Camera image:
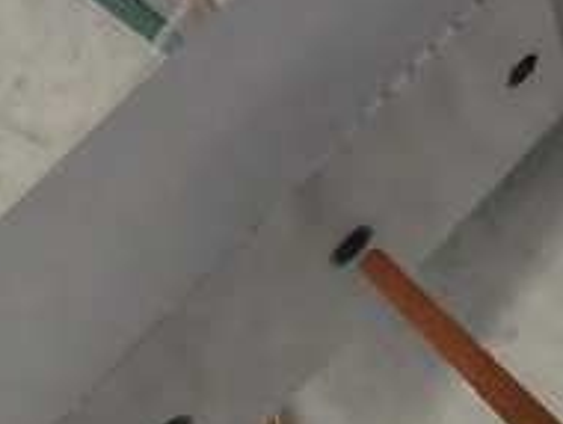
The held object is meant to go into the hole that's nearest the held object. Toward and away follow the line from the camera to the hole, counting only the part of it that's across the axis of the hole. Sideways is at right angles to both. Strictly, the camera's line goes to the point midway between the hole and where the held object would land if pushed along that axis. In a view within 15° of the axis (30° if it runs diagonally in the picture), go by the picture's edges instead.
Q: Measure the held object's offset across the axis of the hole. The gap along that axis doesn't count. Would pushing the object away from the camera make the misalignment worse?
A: No

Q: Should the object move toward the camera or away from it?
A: away

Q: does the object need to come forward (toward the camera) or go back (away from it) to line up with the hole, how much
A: back, 2.6 mm
